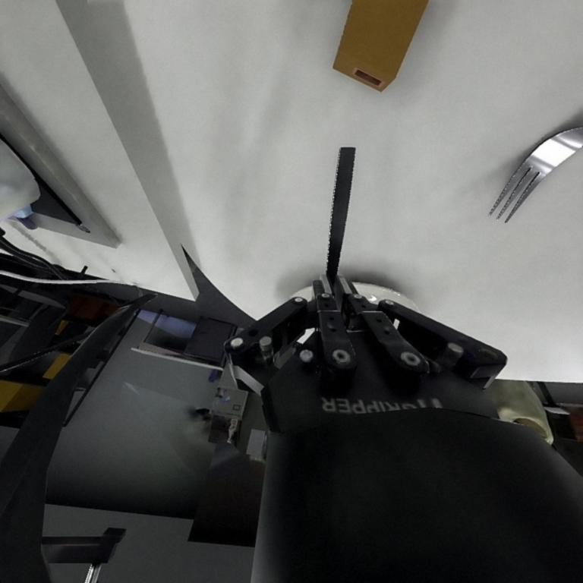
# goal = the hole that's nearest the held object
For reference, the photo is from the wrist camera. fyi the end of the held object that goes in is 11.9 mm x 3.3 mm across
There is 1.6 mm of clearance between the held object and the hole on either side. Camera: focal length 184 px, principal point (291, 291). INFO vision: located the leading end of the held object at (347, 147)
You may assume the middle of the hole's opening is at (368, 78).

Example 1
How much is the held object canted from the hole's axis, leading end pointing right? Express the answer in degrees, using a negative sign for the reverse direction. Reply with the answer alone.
-18
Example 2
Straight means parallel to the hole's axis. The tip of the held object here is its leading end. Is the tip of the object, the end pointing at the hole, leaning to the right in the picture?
No
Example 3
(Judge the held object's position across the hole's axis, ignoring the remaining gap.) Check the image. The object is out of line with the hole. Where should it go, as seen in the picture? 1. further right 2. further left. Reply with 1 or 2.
2
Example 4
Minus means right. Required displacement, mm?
3 mm
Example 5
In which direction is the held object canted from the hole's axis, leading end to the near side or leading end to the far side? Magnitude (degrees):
far side, 1°
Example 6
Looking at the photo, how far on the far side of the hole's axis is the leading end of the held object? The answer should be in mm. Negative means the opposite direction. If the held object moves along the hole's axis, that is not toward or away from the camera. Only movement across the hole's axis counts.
0
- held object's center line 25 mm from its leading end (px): (342, 191)
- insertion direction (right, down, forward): [0.31, -0.80, -0.52]
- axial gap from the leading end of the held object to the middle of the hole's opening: 31 mm
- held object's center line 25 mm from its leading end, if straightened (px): (331, 189)
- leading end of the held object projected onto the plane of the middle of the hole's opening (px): (373, 79)
